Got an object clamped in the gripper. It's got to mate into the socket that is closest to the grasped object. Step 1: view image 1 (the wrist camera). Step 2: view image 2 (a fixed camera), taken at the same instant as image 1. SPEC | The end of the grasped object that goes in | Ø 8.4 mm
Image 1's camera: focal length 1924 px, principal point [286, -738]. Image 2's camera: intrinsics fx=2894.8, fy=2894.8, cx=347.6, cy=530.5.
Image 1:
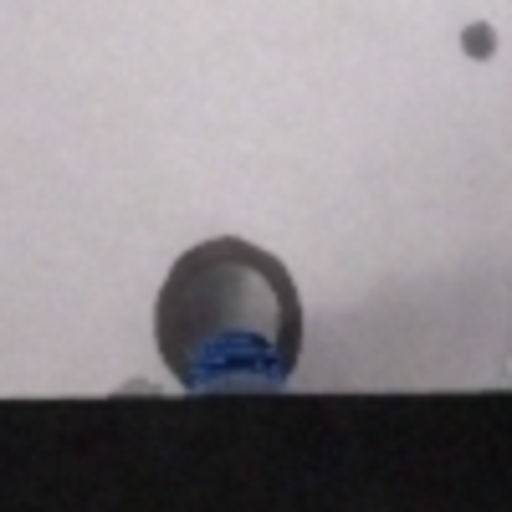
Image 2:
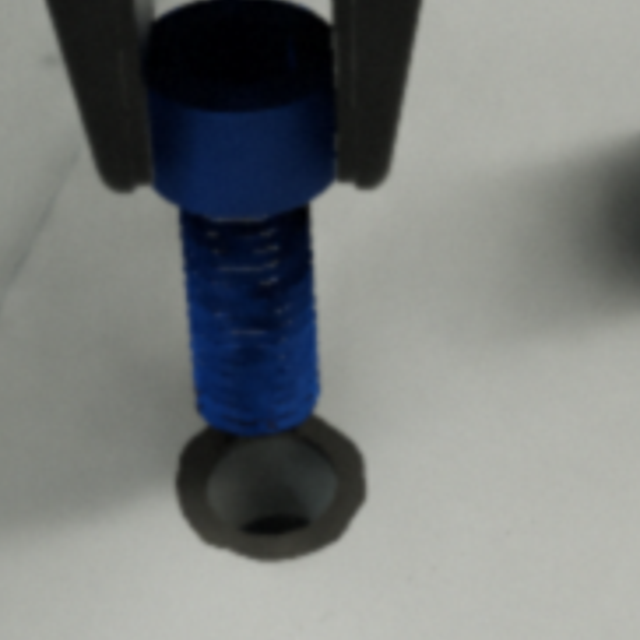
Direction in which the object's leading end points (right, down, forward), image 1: [-0.03, 0.25, 0.97]
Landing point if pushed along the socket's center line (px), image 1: [235, 378]
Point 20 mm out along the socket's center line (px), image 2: [251, 288]

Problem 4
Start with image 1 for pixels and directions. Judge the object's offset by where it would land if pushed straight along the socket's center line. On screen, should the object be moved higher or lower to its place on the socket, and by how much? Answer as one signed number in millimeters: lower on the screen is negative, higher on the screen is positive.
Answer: +4.4 mm

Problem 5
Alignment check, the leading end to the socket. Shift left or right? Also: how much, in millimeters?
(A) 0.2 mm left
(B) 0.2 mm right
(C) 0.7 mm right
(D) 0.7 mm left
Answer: D

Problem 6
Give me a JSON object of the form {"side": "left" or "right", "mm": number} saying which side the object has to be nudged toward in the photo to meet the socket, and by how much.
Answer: {"side": "left", "mm": 0.7}
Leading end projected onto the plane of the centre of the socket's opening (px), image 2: [260, 430]
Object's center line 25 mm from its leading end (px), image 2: [242, 93]

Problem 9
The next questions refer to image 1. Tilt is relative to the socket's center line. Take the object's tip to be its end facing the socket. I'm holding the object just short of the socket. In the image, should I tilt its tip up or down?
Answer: Down

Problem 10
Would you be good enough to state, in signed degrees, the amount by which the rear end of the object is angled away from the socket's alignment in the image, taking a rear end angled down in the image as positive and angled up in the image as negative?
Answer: +11°
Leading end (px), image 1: [237, 382]
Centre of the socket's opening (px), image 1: [228, 320]

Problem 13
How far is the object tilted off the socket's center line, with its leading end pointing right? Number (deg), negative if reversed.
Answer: 1
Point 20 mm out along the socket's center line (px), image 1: [237, 339]
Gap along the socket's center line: 3.2 mm
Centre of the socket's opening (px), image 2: [270, 481]
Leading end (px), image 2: [258, 401]

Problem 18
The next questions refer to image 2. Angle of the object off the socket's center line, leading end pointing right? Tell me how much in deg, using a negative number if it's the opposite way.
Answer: -2

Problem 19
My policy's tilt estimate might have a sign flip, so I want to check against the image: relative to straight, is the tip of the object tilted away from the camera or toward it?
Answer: The tip is tilted toward the camera.
